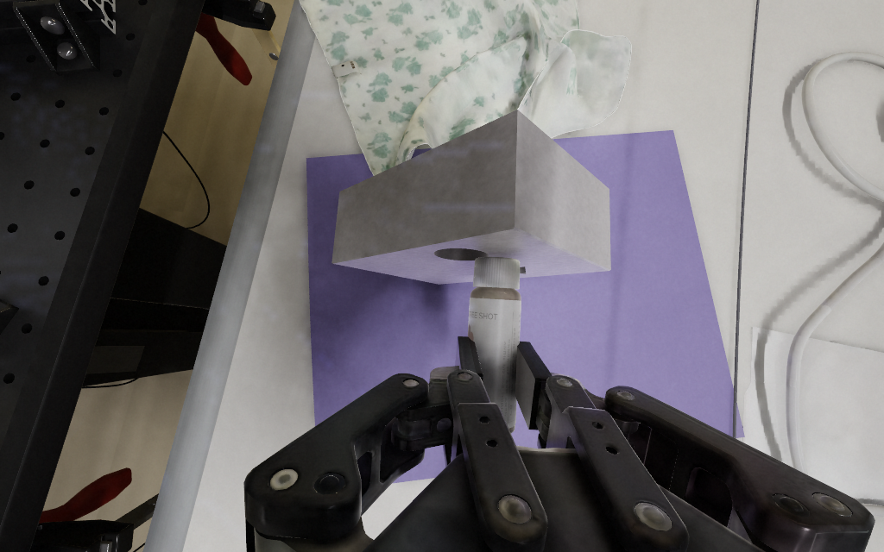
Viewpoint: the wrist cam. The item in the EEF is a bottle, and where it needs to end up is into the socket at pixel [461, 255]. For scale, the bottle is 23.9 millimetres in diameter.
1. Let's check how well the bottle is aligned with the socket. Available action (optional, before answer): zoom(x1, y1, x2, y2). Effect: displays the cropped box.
zoom(390, 180, 620, 410)
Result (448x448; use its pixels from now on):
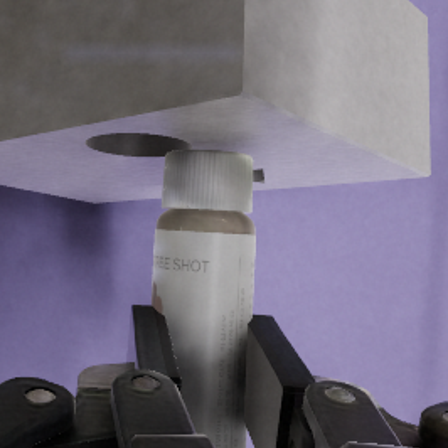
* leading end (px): [208, 154]
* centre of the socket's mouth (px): [138, 145]
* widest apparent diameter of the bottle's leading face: 88 px
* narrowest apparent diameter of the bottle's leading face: 10 px
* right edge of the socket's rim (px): [192, 147]
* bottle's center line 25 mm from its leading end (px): [203, 258]
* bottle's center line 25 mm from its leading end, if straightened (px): [205, 258]
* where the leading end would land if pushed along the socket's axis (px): [209, 143]
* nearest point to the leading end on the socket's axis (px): [137, 156]

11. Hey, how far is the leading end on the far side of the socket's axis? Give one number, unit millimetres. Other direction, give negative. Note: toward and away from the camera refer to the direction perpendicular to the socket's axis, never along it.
-5.5

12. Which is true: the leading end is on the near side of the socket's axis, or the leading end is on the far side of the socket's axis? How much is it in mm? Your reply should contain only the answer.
near side, 5.5 mm

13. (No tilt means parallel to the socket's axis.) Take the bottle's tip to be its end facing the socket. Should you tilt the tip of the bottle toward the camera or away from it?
away

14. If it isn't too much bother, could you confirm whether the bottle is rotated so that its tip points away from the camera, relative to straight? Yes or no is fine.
No
